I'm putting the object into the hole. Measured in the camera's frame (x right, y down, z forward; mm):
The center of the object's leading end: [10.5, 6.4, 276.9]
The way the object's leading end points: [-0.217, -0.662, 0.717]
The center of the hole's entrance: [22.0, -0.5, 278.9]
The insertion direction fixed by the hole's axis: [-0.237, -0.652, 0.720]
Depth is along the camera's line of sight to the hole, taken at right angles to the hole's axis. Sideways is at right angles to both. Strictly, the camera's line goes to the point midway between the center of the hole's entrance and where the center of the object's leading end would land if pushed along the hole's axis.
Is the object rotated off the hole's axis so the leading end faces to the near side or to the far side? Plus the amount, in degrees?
0°
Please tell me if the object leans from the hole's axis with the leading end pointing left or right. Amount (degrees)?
Right, 1°
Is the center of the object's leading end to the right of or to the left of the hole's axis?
Left
